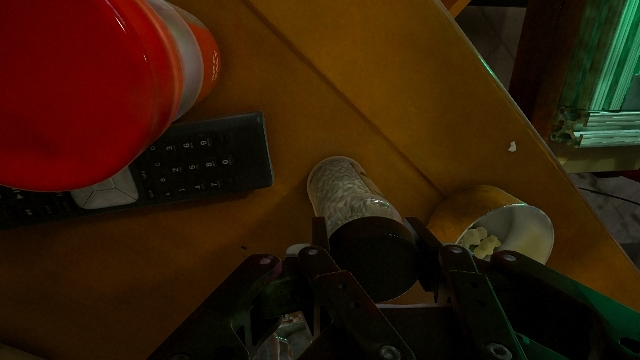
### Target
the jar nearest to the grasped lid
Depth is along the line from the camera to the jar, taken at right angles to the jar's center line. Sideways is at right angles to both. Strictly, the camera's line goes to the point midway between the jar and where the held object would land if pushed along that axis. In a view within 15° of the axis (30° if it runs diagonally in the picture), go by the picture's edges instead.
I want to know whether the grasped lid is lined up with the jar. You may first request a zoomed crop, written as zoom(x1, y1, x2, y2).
zoom(280, 180, 430, 330)
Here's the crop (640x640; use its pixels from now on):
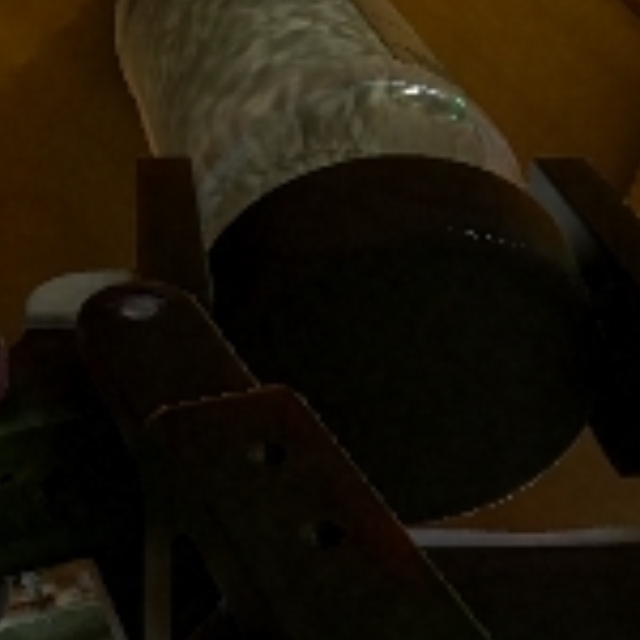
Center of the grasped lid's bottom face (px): (381, 309)
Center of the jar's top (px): (361, 246)
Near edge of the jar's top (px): (290, 110)
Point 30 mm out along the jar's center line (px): (445, 404)
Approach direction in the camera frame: [-0.16, -0.38, 0.91]
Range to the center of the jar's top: 17.2 cm
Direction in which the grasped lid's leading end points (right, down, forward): [-0.03, -0.50, 0.87]
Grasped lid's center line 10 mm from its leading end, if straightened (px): (409, 363)
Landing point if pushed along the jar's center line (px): (351, 250)
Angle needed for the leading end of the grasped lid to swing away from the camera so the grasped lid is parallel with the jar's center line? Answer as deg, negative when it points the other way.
+3
